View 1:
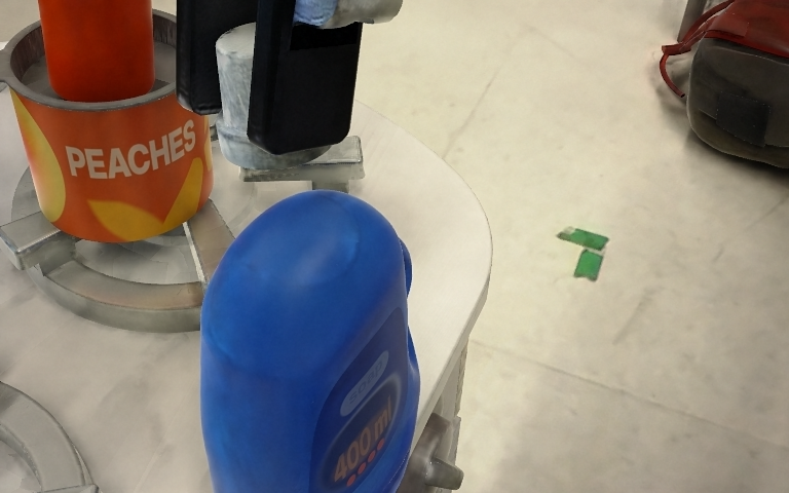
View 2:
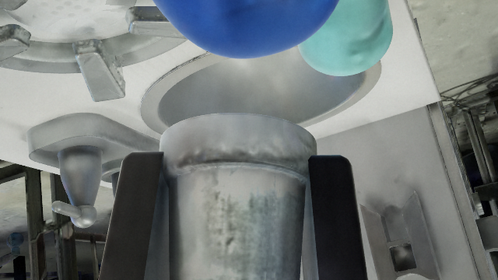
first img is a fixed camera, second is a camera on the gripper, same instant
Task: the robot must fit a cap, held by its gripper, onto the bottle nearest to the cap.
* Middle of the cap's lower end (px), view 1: (279, 141)
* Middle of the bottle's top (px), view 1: (310, 215)
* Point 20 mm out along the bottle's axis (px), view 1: (306, 147)
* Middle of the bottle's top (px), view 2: (262, 34)
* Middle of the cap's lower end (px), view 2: (238, 144)
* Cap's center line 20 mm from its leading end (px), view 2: (235, 267)
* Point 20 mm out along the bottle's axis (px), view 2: (285, 142)
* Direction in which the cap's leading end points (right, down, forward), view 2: [0.02, -0.93, 0.38]
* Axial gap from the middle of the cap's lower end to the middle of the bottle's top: 18 mm
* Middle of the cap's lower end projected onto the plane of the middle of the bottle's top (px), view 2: (220, 46)
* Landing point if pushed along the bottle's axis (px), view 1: (284, 203)

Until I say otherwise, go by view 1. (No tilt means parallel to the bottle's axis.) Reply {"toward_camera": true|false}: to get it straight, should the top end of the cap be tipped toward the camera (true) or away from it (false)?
{"toward_camera": true}

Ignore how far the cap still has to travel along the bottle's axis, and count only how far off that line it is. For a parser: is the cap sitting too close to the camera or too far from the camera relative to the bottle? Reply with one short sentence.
It is too far from the camera.

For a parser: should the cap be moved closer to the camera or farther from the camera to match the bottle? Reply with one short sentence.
It should be moved closer to the camera.

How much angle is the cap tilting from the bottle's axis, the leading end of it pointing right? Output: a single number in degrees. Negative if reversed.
4

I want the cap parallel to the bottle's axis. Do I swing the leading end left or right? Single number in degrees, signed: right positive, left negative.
-4

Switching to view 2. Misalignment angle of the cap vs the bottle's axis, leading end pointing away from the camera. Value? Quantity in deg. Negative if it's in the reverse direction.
4

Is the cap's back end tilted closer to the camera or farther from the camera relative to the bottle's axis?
Closer

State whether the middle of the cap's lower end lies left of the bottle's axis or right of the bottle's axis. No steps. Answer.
Left

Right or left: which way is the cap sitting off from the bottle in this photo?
left

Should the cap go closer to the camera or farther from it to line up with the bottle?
Closer

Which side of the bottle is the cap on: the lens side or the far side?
the far side
